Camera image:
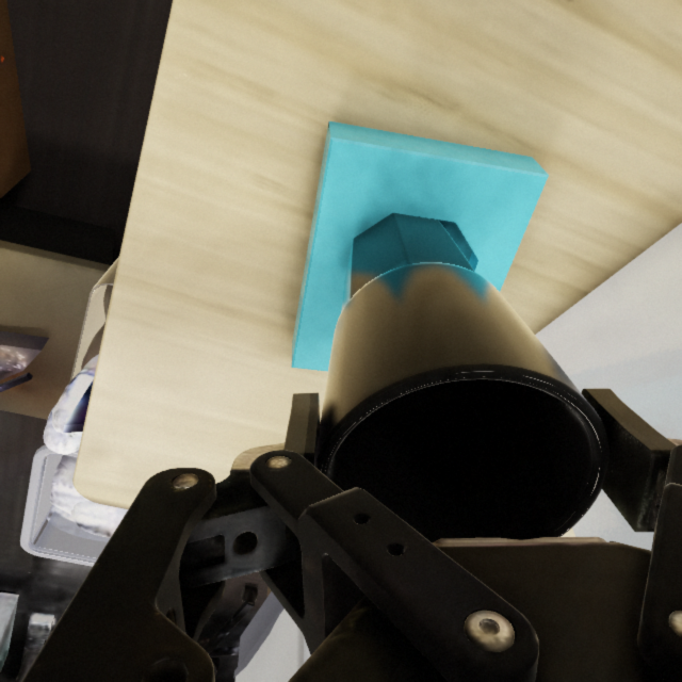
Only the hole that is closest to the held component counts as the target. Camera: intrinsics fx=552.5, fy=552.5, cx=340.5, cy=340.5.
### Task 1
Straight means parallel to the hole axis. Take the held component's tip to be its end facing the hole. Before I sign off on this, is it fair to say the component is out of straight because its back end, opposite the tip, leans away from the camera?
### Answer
No

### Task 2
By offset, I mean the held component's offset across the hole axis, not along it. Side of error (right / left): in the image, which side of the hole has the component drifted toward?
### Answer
Left

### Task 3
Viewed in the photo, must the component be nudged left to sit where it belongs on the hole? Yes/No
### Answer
No

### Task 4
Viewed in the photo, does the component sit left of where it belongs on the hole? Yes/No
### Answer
Yes

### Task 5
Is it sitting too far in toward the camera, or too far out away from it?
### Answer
Too far in toward the camera
